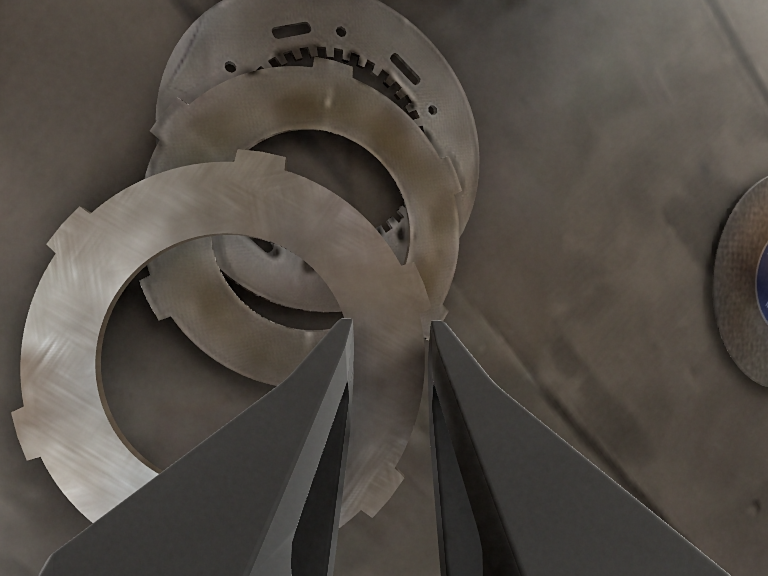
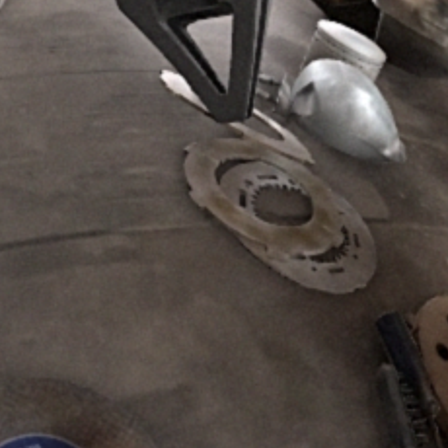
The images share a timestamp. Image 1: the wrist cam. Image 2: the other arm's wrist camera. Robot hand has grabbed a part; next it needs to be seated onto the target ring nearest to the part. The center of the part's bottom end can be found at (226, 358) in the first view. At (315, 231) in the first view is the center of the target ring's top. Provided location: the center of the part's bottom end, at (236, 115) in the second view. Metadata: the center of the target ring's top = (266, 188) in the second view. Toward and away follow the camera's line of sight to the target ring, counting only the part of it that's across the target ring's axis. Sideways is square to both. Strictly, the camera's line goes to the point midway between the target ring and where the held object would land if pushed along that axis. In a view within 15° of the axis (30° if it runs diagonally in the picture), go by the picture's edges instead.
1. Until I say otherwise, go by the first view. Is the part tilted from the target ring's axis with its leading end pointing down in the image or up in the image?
Down
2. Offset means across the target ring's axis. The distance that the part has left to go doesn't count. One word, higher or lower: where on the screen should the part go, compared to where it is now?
higher
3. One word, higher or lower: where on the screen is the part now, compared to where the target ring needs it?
lower
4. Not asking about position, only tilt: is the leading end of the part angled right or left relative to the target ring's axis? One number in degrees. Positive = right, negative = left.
19.0
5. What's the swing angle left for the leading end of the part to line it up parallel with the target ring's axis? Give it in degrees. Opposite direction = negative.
19.0
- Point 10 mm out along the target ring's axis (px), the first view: (322, 228)
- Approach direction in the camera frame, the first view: [-0.34, -0.04, 0.94]
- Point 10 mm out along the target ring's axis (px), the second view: (272, 175)
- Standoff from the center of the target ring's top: 22 mm
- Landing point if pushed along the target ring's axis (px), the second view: (226, 142)
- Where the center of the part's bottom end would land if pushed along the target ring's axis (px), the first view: (223, 345)
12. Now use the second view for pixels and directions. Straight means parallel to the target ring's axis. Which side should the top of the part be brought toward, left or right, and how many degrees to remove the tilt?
Left, 7.4°
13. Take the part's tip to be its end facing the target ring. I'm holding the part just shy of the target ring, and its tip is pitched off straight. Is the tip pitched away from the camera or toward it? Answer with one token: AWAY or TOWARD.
TOWARD
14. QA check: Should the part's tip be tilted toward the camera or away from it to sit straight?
The tip should be tilted 18.7° away from the camera.
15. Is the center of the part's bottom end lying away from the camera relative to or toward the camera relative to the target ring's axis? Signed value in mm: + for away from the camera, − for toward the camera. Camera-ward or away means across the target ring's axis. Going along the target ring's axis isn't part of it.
29
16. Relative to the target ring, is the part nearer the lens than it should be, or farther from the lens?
Farther
